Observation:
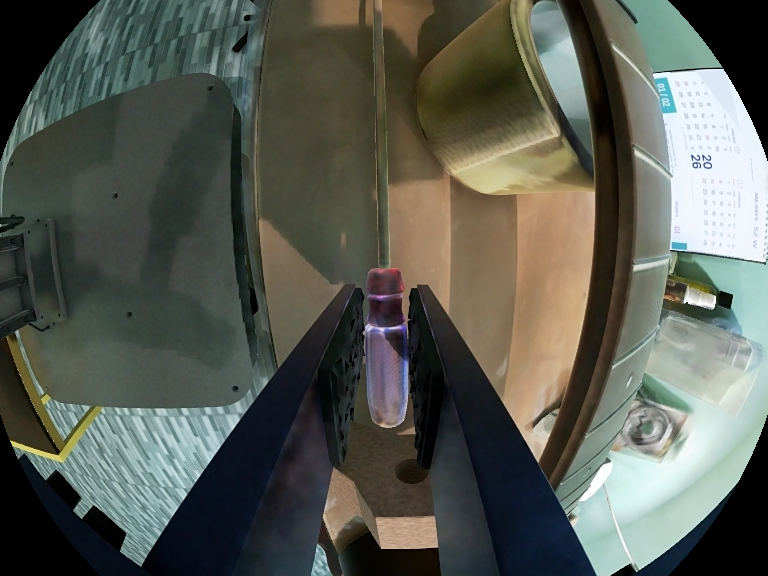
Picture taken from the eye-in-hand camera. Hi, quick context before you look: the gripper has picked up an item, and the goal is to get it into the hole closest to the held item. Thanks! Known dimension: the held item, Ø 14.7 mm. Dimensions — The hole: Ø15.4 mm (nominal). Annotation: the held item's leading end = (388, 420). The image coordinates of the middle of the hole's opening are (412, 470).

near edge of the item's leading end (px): (388, 429)
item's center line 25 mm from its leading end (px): (386, 361)
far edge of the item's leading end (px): (388, 411)
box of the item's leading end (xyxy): [372, 411, 404, 429]
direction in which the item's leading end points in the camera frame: [0.03, 0.99, 0.14]
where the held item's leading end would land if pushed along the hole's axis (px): (391, 472)
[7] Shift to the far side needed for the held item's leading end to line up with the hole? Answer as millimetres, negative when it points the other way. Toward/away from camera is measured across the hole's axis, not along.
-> 0.7
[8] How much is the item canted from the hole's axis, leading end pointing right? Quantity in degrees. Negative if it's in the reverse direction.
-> -1
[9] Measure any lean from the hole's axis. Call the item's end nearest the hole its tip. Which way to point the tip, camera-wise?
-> Away from the camera.
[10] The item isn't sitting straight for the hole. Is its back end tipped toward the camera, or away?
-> Away
